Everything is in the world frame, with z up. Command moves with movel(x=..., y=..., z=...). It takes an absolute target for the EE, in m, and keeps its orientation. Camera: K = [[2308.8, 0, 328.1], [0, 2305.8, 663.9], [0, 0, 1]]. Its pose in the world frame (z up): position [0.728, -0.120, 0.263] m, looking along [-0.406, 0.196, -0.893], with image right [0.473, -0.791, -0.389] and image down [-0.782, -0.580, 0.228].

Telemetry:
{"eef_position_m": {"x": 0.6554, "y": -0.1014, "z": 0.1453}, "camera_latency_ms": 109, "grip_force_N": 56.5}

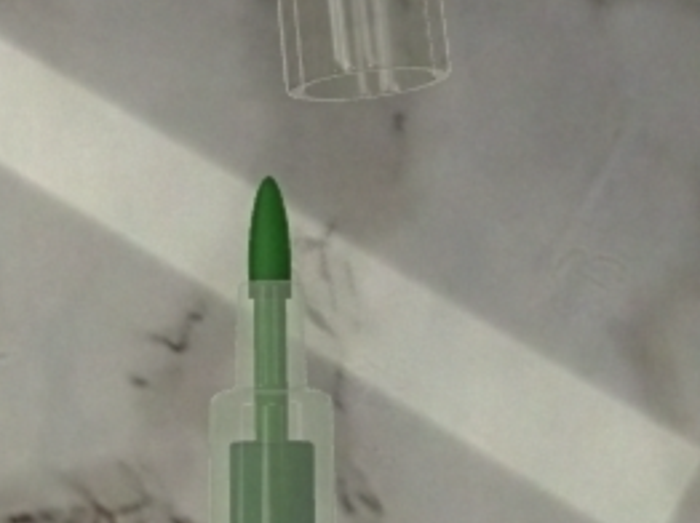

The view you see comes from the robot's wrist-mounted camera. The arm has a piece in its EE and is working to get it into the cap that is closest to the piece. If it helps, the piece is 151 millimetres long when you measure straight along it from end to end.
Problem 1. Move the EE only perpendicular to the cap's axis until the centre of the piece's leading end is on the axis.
movel(x=0.6562, y=-0.1042, z=0.1343)
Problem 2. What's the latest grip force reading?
56.5 N
